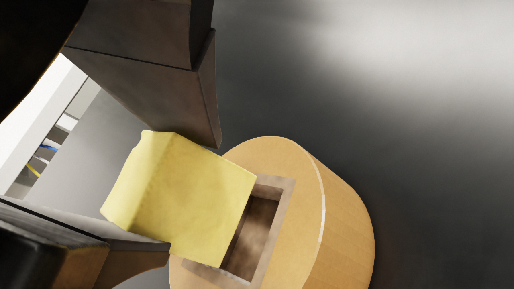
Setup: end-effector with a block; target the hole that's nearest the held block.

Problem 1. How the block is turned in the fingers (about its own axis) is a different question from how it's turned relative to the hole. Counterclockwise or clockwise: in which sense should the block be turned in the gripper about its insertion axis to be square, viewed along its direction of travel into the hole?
Counterclockwise
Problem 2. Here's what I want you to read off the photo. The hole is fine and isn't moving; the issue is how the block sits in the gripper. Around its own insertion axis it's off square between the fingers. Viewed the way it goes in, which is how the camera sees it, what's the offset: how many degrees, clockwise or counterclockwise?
6 degrees clockwise
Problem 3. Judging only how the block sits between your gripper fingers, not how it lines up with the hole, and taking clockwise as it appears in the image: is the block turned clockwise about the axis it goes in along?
Yes
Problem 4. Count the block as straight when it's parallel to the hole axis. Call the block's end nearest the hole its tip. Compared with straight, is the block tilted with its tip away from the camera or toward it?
It's tilted with its tip toward the camera.
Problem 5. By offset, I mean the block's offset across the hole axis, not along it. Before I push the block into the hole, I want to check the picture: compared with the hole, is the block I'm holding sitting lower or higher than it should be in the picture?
higher
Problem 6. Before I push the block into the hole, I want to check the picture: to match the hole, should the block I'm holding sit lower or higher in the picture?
lower
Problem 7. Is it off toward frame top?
Yes
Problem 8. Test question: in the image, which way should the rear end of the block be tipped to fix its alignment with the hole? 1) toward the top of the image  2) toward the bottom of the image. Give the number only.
1
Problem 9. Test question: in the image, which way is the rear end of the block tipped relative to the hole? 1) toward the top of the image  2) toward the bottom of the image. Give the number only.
2
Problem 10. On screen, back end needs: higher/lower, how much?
Higher, 2°
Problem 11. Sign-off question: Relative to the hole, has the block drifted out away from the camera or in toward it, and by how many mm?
Out away from the camera, 1.2 mm
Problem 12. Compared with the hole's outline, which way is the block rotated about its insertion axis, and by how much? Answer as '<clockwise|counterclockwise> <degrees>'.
clockwise 5
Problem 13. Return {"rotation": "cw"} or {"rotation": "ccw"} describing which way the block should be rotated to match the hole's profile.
{"rotation": "ccw"}
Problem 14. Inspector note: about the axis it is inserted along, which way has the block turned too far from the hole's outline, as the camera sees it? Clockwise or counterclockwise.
clockwise
